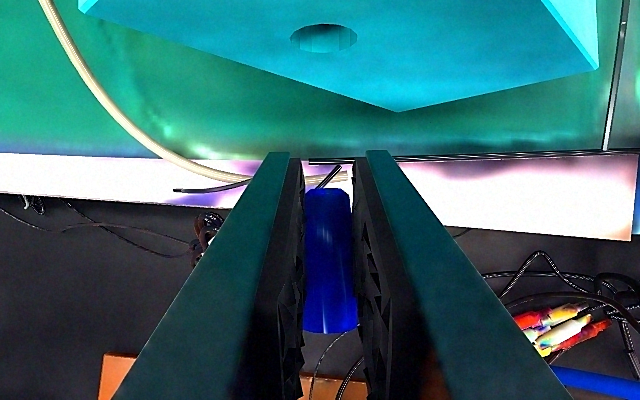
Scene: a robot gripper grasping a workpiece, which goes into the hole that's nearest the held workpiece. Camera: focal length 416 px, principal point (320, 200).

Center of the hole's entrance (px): (323, 39)
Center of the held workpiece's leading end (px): (326, 188)
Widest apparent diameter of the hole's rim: 67 px
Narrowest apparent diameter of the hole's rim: 29 px
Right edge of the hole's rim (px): (357, 38)
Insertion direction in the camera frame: [-0.02, -1.00, 0.04]
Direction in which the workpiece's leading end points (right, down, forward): [-0.02, -1.00, 0.02]
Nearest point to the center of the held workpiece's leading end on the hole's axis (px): (326, 186)
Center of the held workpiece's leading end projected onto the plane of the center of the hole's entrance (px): (323, 55)
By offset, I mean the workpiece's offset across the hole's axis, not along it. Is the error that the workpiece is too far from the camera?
Yes
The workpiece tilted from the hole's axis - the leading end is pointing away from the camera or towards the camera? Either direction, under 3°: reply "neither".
neither
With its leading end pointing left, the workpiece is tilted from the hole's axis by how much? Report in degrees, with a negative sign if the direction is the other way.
0
